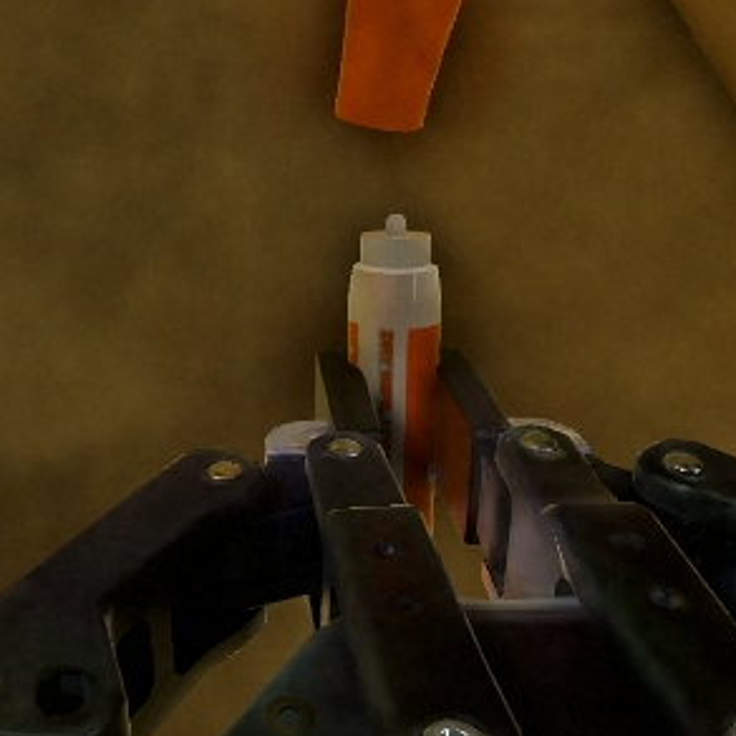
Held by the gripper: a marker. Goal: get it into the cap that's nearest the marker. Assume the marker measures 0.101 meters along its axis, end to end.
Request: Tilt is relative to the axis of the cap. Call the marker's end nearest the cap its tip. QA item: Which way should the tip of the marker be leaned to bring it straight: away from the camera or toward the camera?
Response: The tip should be leaned 12° toward the camera.
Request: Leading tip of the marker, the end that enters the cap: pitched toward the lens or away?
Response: Away
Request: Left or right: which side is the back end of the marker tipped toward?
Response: Right
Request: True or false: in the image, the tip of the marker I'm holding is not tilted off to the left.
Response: False
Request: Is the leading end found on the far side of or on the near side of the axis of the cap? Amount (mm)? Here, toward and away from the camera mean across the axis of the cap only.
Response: far side, 2.0 mm
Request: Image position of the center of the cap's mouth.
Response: [377, 118]
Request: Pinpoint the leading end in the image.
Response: [396, 213]
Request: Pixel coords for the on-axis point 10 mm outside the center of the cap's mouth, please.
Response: [366, 173]
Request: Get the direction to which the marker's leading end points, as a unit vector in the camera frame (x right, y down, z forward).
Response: [-0.03, -0.98, -0.22]
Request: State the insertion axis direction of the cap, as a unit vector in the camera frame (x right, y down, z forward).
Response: [0.11, -0.89, -0.45]
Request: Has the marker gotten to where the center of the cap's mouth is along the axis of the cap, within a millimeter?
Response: no
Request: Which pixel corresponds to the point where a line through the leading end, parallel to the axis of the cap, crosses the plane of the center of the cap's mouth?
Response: [417, 123]
